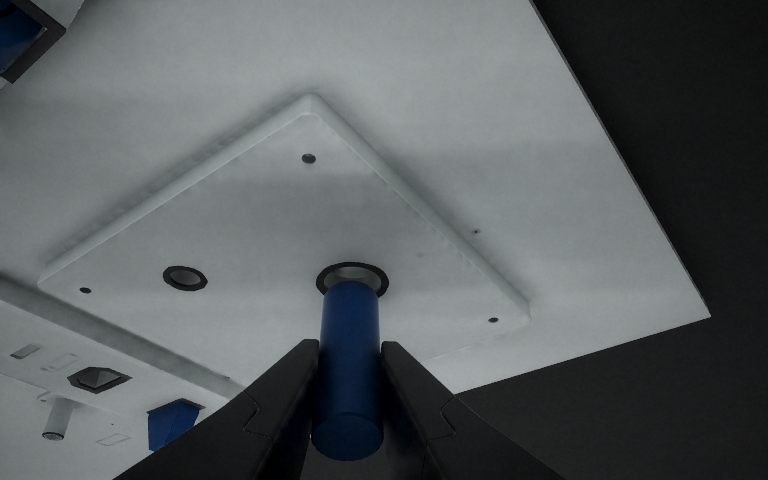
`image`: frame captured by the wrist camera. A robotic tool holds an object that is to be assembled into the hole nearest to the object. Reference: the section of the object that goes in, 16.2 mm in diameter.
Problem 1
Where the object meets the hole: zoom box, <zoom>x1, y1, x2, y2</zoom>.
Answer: <zoom>130, 140, 470, 480</zoom>
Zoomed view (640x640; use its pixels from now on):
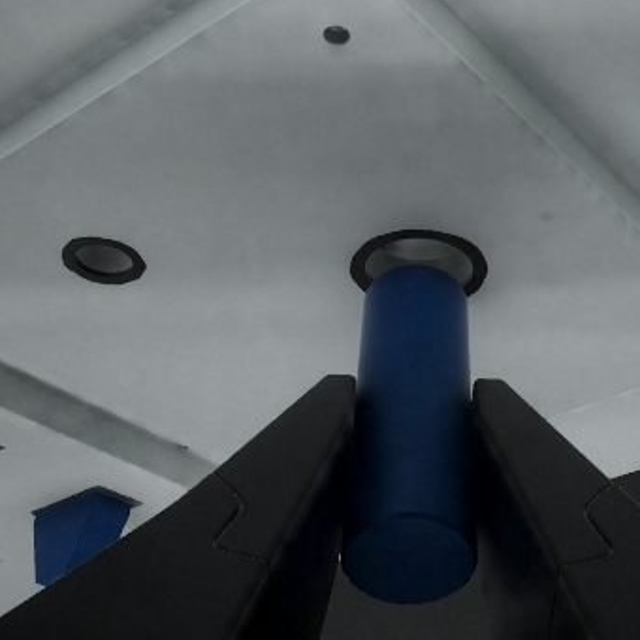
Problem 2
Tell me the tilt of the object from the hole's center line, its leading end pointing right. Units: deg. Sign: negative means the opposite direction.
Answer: -0.3
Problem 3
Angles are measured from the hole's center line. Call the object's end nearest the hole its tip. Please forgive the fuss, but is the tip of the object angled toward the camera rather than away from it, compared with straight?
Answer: No
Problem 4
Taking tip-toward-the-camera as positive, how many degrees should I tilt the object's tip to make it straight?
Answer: 19.7 degrees
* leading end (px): [415, 304]
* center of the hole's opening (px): [419, 270]
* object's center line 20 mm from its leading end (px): [413, 392]
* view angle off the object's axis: 37.7°
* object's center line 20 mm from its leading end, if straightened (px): [412, 421]
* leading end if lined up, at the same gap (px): [418, 304]
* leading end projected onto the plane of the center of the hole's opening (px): [416, 270]
